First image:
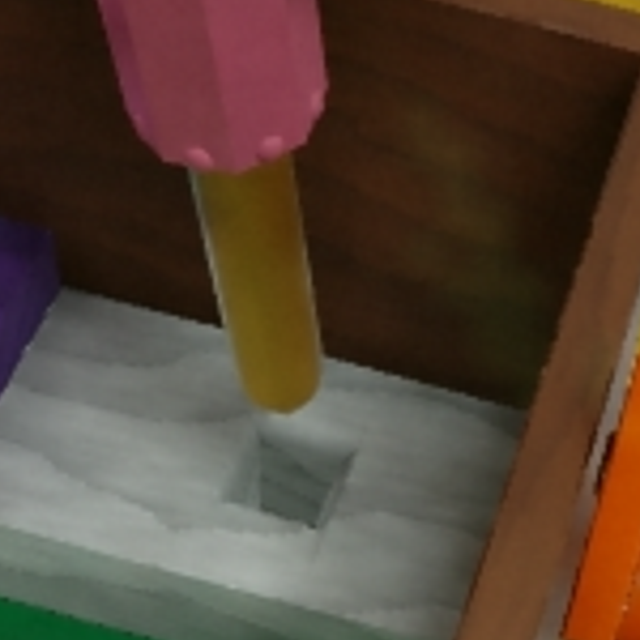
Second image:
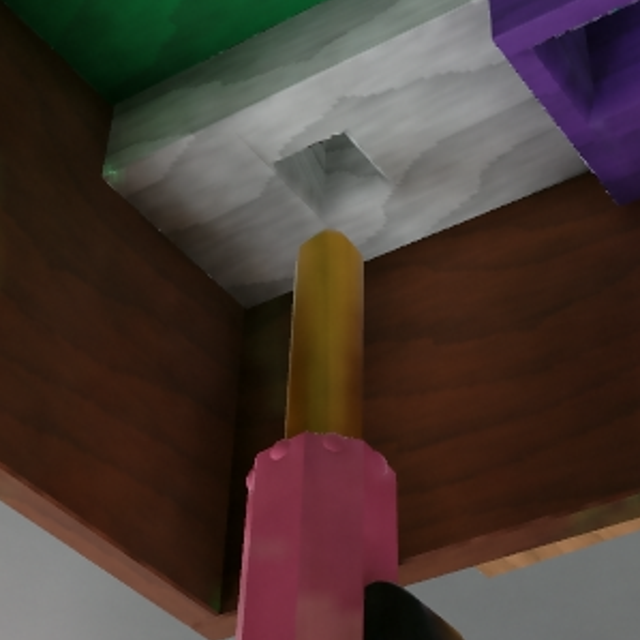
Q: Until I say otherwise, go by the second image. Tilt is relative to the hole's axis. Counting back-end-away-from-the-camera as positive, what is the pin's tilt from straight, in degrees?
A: -9 degrees
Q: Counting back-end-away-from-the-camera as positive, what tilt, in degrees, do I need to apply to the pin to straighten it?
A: 9 degrees
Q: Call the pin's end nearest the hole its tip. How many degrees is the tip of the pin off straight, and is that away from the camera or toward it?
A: 9°, away from the camera
